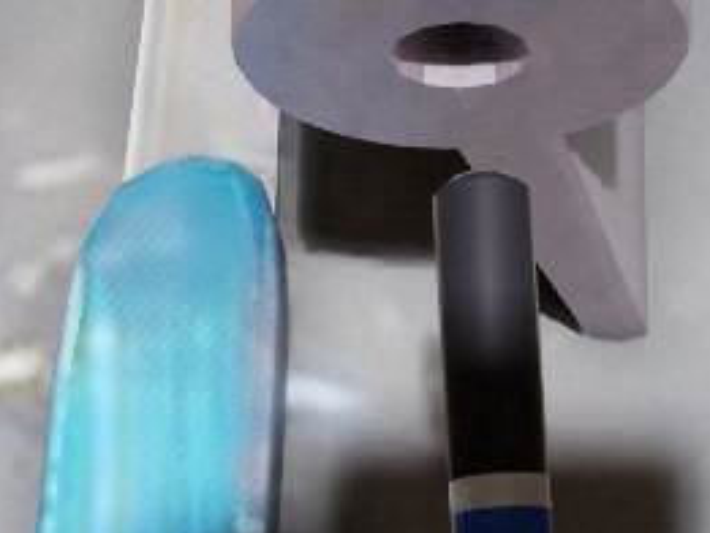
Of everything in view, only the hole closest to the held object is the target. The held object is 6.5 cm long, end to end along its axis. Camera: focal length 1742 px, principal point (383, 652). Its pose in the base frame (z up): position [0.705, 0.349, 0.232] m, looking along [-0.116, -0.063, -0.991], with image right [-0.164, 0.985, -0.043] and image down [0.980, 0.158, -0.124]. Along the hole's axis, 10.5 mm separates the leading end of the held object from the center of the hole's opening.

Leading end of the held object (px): (480, 175)
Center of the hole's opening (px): (460, 56)
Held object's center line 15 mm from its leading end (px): (492, 369)
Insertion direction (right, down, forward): [0.00, -0.99, 0.12]
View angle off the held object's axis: 72 degrees
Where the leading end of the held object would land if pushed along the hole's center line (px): (479, 45)
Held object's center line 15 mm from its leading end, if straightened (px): (481, 366)
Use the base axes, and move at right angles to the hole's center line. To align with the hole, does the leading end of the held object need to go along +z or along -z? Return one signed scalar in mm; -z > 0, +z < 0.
1.7
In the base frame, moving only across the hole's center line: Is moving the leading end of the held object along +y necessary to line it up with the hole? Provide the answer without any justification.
No
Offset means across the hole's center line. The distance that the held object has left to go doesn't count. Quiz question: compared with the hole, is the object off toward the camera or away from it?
Toward it
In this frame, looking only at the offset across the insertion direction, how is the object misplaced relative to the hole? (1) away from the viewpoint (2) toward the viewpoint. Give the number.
2
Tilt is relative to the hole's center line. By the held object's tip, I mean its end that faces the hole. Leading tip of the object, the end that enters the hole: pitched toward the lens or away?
Toward the lens
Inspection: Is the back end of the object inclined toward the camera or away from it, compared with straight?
The back end is inclined 4° away from the camera.
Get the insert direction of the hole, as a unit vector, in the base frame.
[-0.99, -0.16, 0.00]
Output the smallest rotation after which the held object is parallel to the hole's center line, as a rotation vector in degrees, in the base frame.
[1, -4, -3]
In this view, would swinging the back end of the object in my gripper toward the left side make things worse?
No
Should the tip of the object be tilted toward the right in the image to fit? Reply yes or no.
yes
